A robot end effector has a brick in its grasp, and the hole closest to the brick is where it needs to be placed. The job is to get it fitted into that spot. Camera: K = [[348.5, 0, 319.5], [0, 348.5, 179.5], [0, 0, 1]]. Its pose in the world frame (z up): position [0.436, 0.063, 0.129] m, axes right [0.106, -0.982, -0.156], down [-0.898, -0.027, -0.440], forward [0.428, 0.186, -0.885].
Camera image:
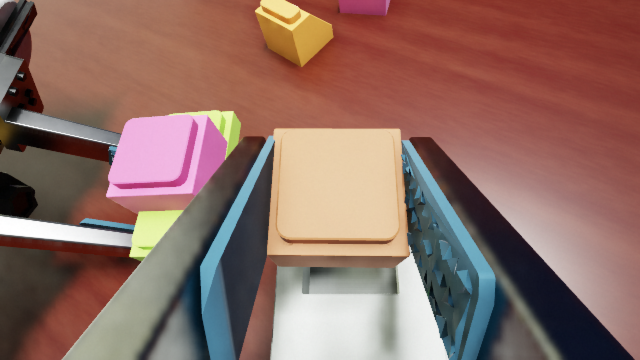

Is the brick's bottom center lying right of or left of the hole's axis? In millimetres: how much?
1 mm left

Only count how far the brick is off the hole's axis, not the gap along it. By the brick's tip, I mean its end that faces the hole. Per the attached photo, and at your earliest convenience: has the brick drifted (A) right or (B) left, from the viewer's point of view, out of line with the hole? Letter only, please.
B

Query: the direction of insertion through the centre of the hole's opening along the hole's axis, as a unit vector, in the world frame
[0.00, 0.00, -1.00]

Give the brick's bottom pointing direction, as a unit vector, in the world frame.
[0.08, 0.14, -0.99]

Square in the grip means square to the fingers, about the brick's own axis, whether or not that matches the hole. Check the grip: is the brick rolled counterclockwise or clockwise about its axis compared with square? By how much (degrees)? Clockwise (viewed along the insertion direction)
0 degrees

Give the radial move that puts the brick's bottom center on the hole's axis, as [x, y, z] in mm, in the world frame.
[-0.1, -0.8, 0.0]

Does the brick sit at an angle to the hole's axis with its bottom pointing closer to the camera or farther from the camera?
farther

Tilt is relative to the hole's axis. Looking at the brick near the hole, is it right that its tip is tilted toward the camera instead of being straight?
No
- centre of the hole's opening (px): (349,246)
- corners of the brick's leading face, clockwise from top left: (283,159), (388,160), (395,268), (277,266)
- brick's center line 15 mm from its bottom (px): (336,193)
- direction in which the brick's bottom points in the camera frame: [0.03, 0.36, 0.93]
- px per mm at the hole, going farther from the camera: 2.6
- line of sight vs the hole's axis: 16 degrees
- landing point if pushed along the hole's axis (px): (346,245)
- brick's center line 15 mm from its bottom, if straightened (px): (328,188)
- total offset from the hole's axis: 1 mm
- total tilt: 9 degrees
